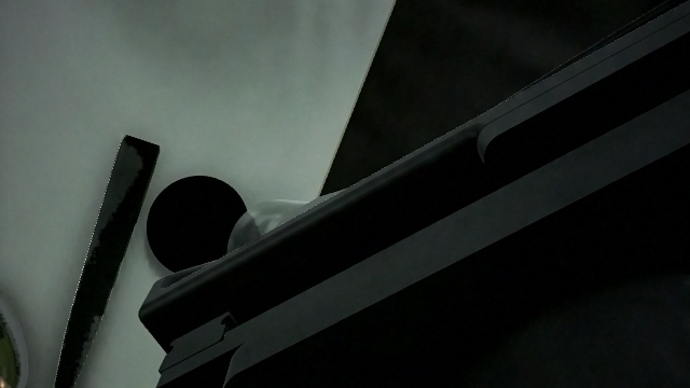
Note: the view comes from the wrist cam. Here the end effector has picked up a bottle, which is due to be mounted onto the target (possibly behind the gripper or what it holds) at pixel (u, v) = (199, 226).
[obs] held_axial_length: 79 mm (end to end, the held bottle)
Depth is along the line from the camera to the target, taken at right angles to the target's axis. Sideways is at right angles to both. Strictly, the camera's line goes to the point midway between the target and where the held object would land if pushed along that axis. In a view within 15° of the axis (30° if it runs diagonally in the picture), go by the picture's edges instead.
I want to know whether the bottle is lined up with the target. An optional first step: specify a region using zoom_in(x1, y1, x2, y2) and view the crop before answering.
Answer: zoom_in(90, 10, 450, 370)
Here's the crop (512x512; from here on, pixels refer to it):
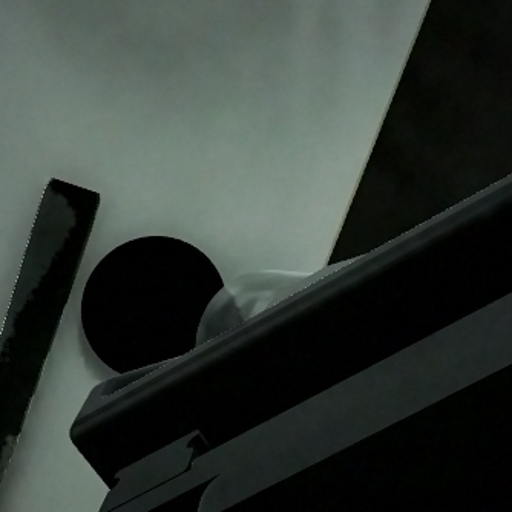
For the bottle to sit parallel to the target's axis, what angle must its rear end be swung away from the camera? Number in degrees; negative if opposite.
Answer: -2.4
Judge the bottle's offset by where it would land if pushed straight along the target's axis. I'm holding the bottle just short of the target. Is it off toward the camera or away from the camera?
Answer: It's off away from the camera.
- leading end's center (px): (267, 344)
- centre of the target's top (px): (156, 308)
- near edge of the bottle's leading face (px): (204, 310)
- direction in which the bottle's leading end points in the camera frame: [-0.48, -0.03, 0.88]
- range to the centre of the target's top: 22.8 cm
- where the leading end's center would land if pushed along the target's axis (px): (239, 330)
